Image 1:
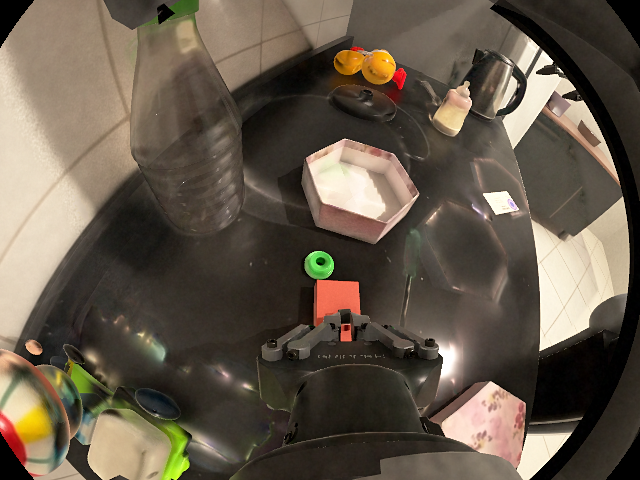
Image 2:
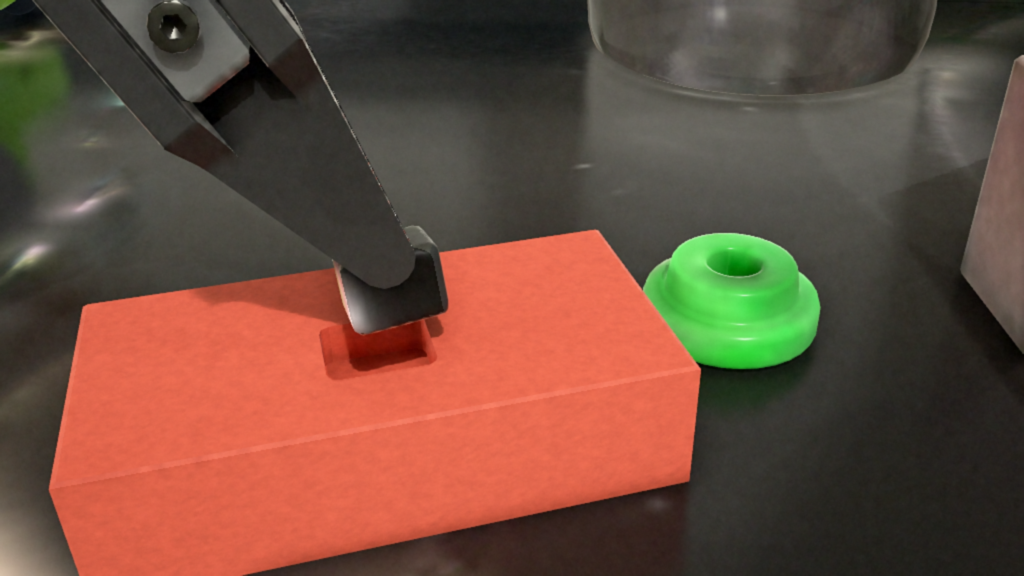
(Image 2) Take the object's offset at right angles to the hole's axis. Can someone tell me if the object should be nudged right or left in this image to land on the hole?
It should be nudged left.
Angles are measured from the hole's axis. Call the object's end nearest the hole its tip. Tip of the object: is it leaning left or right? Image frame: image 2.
Right.
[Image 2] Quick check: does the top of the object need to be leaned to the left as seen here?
No.
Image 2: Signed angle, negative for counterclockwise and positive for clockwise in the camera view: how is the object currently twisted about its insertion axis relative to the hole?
-3°
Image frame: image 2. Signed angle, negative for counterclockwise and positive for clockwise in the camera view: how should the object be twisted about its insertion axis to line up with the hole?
3°
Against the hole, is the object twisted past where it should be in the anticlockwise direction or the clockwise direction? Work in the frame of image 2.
anticlockwise
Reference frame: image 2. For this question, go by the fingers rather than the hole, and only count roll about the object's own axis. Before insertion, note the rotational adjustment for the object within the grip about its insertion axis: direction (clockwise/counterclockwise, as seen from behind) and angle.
Clockwise, 5°
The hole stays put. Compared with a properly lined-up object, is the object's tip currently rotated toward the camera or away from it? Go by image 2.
The tip is rotated 11° toward the camera.
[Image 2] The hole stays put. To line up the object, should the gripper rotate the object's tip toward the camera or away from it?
Rotate the tip 11° away from the camera.
